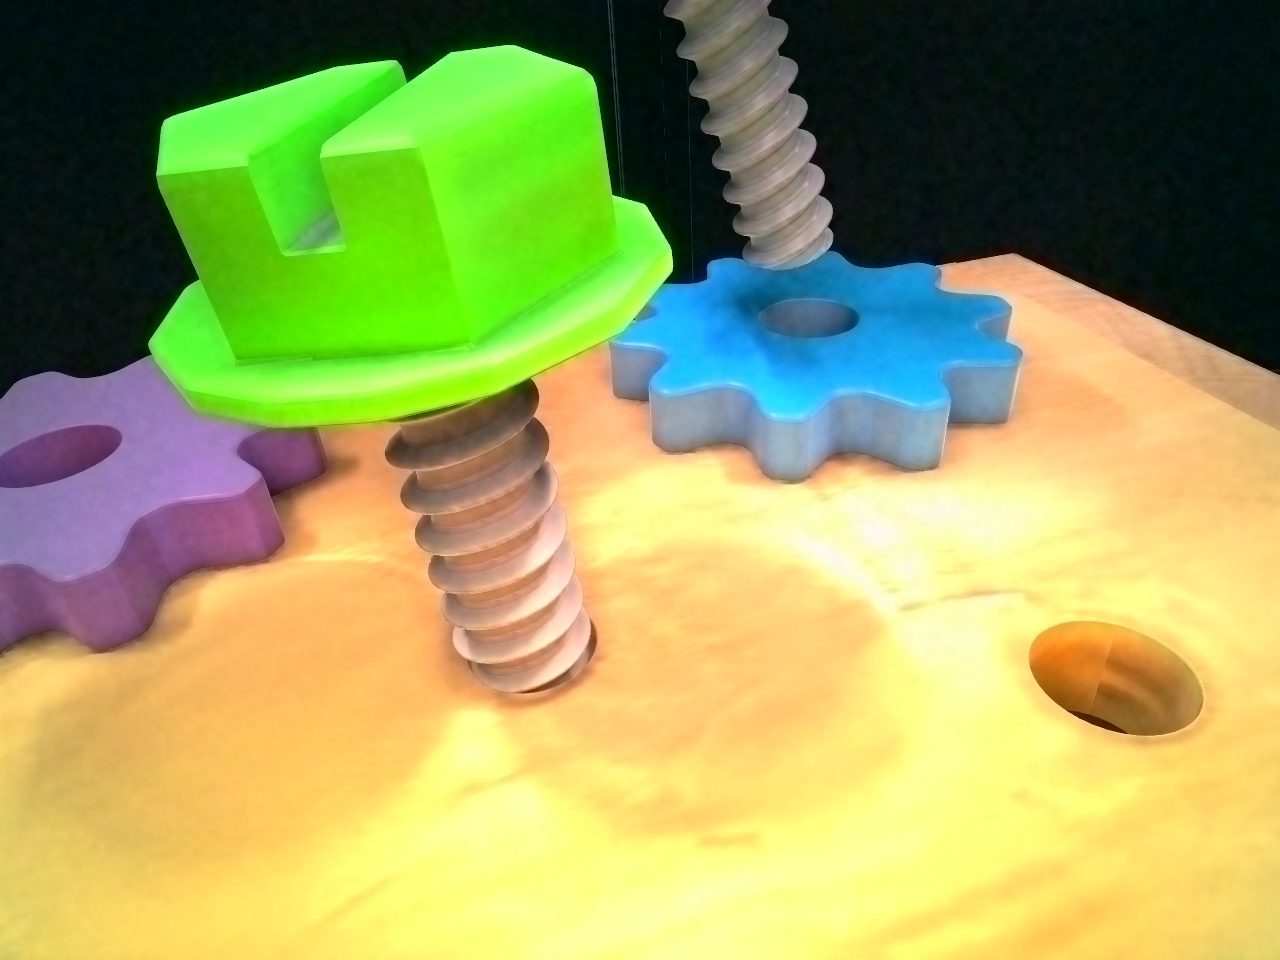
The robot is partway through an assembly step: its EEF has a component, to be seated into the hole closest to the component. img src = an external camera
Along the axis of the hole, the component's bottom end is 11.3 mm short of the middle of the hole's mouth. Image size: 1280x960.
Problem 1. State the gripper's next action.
Swing the component's rear end 16° to the right and 8° further from the camera, pivoting on its bottom. Move the component 3 mm to the right and 7 mm further from the camera. Then guide it straight in.

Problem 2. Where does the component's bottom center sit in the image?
[789, 252]

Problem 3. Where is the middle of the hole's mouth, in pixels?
[808, 316]

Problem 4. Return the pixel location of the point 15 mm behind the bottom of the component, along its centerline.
[754, 131]

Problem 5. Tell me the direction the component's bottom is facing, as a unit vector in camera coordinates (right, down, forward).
[0.35, 0.73, 0.58]

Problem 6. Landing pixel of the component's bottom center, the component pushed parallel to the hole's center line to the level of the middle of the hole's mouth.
[786, 339]

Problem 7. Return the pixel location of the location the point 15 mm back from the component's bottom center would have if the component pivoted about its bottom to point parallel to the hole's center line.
[793, 119]
